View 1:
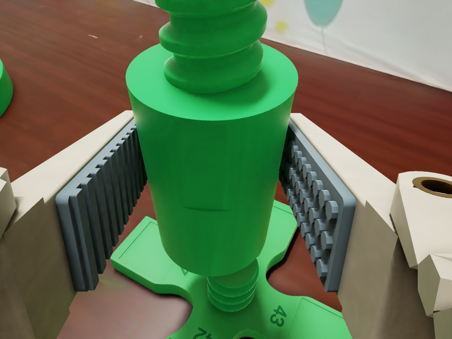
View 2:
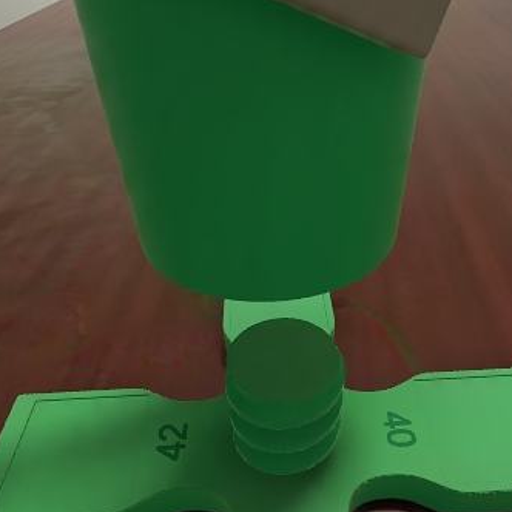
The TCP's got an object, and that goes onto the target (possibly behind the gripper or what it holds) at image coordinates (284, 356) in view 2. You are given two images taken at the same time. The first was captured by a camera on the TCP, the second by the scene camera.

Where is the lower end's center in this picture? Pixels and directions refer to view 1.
[213, 226]

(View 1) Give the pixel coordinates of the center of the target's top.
[232, 263]

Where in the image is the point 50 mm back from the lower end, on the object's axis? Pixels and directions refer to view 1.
[213, 124]

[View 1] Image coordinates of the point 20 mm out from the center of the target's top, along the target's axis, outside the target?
[234, 238]

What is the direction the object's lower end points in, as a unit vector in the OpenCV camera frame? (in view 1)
[-0.02, 0.71, 0.71]

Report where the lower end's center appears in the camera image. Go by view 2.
[269, 219]

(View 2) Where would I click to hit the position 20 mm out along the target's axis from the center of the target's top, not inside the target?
[281, 272]

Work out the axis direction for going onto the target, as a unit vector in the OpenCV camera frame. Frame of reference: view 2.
[0.01, 0.73, 0.69]

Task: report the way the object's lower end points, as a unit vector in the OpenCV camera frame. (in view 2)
[0.01, 0.73, 0.68]

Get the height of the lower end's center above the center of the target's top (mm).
24.5 mm

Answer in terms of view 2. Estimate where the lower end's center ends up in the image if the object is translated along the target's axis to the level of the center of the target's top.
[273, 324]

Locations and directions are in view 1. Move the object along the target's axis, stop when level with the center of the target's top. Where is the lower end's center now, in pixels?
[213, 257]

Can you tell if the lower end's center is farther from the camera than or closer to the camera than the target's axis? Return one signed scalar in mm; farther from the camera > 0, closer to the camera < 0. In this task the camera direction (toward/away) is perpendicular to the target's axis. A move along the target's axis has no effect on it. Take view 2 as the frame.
8.7

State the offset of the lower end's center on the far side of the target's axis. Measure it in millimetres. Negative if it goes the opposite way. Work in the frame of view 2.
8.7

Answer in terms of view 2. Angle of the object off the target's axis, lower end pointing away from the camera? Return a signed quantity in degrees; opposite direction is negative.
0

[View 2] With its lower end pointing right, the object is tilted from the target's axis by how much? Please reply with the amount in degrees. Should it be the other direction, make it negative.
0

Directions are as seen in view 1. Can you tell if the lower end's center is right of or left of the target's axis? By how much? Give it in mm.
left, 8.5 mm
